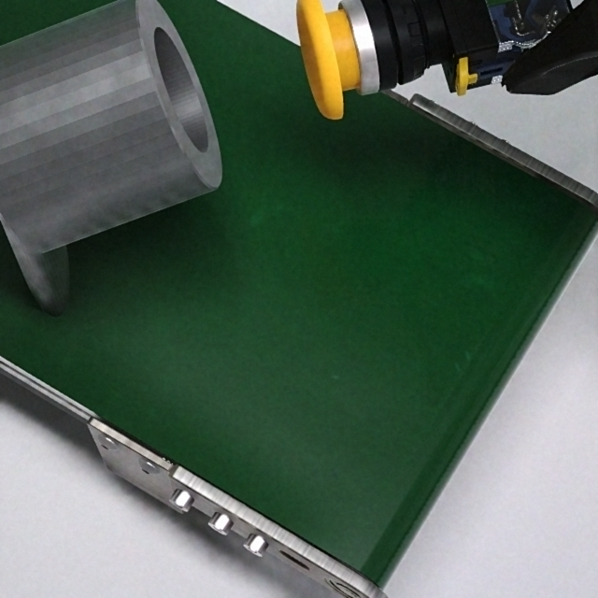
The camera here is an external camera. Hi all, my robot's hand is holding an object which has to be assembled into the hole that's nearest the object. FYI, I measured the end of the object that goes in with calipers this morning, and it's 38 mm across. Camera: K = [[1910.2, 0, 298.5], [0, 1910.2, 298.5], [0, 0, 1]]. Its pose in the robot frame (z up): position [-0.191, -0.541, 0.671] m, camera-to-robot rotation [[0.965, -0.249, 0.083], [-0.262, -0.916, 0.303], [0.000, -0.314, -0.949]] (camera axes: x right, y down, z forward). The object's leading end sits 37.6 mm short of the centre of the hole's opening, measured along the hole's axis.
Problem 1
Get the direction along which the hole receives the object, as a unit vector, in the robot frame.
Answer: [-0.96, 0.00, -0.28]
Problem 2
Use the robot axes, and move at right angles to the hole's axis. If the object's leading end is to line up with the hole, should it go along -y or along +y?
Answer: +y
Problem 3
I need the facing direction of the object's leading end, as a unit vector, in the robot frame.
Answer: [-1.00, 0.02, -0.01]
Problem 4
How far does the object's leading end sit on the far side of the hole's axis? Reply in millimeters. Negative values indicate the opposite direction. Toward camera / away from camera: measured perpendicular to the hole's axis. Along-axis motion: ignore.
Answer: 1.3
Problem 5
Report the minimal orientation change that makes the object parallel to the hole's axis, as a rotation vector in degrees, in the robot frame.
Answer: [0, -16, 1]
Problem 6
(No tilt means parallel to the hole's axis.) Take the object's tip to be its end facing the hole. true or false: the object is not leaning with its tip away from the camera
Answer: true
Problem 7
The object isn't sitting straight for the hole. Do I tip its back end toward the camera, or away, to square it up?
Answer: Toward
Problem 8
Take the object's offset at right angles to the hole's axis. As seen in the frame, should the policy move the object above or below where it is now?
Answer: Above
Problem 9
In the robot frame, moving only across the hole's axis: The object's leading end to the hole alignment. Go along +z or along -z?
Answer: +z
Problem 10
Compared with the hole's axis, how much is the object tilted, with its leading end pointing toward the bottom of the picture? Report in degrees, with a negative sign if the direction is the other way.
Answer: -7
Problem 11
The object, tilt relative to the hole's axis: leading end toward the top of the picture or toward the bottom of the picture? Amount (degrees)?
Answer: up, 7 degrees
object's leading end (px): (307, 58)
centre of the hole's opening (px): (181, 90)
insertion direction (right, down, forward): [-0.93, 0.33, 0.18]
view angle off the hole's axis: 78 degrees
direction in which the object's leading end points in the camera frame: [-0.97, 0.24, -0.07]
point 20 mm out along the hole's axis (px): (245, 66)
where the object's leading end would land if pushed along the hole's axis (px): (187, 103)
